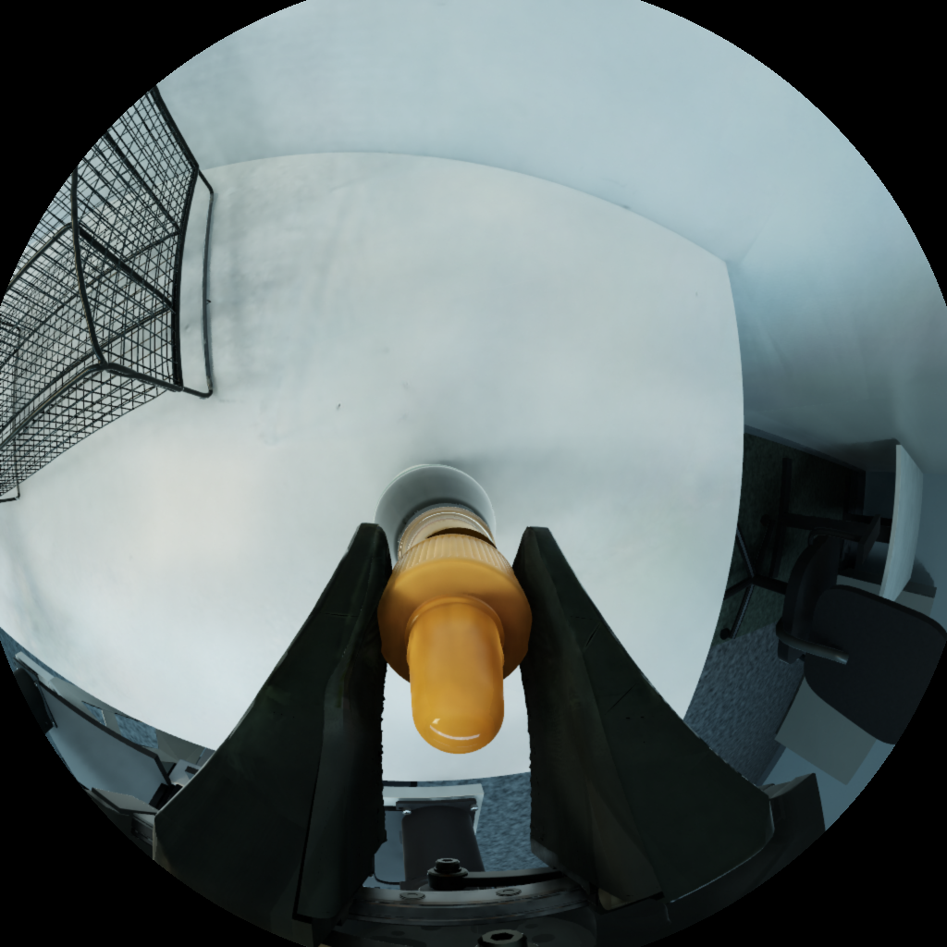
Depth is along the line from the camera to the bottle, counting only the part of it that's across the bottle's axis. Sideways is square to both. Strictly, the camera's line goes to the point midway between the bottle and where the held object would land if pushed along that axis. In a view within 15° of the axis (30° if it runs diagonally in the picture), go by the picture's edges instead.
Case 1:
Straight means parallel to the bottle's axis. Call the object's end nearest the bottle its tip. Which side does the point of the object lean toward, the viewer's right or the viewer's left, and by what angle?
The viewer's right, 7°
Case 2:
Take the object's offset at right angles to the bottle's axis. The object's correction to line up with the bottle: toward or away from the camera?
Toward
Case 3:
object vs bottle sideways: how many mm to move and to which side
3.0 mm, right
